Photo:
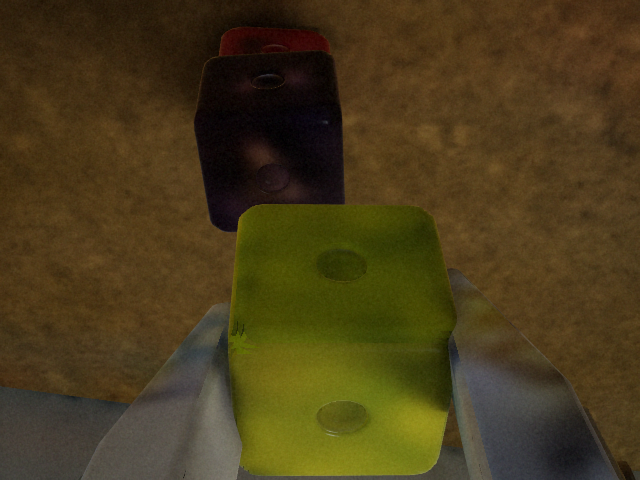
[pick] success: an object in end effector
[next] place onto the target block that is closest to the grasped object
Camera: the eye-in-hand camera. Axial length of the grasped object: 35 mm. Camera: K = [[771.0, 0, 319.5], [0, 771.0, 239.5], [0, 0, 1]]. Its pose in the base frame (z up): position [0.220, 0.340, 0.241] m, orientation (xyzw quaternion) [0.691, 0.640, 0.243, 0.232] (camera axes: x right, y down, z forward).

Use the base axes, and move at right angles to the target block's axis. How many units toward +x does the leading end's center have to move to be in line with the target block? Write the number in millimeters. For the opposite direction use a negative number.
+9
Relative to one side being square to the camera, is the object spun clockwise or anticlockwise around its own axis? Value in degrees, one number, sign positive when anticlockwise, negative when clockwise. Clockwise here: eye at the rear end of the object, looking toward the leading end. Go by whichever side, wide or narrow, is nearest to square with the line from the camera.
-5
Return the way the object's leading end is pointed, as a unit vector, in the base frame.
[-0.01, 0.01, -1.00]
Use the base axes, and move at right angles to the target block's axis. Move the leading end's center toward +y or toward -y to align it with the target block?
-y
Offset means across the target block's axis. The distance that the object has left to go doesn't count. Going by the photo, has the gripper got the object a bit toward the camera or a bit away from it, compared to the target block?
A bit toward the camera, 9 mm.
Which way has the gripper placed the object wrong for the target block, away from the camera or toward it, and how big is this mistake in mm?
Toward the camera, 9 mm.
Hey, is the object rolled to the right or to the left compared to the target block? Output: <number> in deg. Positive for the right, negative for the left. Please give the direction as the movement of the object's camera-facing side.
+4
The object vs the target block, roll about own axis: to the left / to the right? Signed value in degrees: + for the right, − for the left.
+4
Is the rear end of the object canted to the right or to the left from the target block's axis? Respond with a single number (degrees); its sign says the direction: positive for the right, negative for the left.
-1
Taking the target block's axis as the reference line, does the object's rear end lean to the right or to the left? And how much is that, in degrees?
1° left
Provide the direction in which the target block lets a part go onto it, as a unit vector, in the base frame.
[0.00, 0.00, -1.00]
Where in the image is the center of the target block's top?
[273, 178]
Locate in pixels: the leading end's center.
[333, 270]
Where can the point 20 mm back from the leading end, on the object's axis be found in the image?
[337, 347]
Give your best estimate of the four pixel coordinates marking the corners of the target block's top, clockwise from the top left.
[193, 123], [339, 114], [343, 228], [213, 236]
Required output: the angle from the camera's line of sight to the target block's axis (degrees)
35
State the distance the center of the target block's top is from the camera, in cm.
19.2 cm
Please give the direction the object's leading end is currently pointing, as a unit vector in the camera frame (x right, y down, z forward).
[-0.03, -0.64, 0.77]
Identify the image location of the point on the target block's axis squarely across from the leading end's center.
[271, 307]
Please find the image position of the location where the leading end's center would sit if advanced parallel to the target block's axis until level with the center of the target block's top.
[323, 144]
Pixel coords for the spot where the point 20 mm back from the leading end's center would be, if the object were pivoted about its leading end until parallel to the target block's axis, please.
[339, 346]
